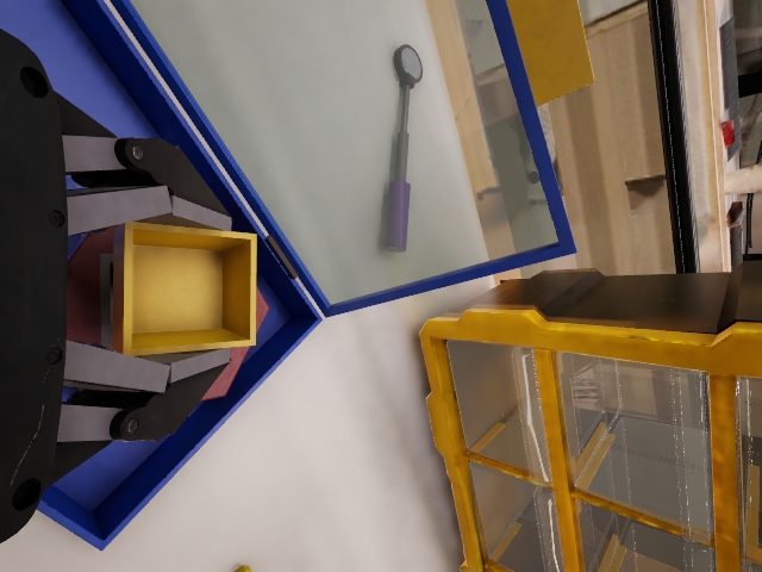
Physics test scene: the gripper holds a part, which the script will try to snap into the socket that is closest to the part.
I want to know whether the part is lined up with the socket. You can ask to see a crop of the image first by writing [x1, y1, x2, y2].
[30, 100, 360, 430]
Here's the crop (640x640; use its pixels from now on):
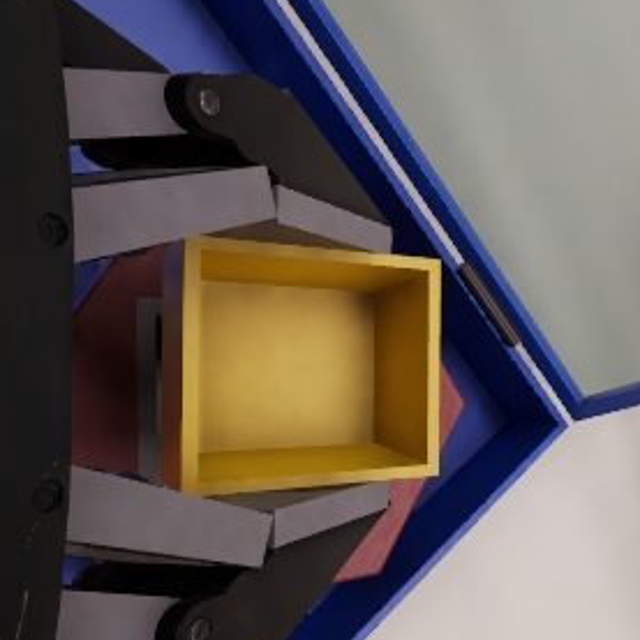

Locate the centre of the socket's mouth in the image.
(273,413)

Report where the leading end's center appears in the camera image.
(287,367)

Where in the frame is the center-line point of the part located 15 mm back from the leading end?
(306,366)

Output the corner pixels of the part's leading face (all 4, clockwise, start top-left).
(163,252), (393,272), (392,463), (160,481)

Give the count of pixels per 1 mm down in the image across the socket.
4.0

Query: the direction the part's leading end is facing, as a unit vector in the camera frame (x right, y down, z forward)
[-0.65, 0.01, 0.76]

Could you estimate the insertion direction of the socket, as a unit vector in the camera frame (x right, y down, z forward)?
[-0.70, 0.01, 0.71]

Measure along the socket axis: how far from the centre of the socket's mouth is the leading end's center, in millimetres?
25.0 mm

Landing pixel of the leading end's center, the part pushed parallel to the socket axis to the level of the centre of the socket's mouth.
(254,367)

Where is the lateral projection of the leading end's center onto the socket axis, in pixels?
(308,418)

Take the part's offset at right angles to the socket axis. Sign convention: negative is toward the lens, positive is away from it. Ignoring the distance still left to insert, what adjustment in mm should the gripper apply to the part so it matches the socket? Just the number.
5.3

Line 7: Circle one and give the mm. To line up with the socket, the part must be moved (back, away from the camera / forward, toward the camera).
Back, away from the camera, 5.3 mm

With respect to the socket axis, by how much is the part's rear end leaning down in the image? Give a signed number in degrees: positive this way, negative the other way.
0

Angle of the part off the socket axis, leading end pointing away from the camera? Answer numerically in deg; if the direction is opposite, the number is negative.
4

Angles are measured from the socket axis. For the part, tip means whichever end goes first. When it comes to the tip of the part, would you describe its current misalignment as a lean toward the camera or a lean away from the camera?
Away

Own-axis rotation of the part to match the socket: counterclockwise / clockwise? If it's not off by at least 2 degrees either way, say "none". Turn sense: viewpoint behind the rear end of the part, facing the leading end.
none
